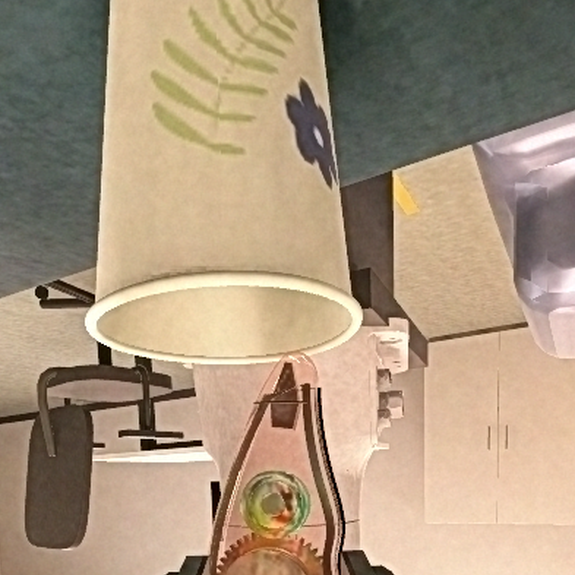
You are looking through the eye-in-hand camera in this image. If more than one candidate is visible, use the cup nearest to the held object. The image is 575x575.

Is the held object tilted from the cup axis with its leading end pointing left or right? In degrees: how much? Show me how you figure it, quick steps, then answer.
Leading end at (298, 354)
50 mm back along its center line: (286, 531)
If it were straight, that would be at (303, 531)
The difference has a component of 17.5 px left
At about 3.42 px/mm, that's 17.5 / 3.42 = 5.1 mm
Its tail end leans asin(5.1 / 50) = 6° that way, so its leading end points right
Answer: right, 6°
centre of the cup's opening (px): (231, 334)
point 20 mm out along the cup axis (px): (235, 407)
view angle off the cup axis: 75°
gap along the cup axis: 6.3 mm
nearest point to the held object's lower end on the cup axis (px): (232, 357)
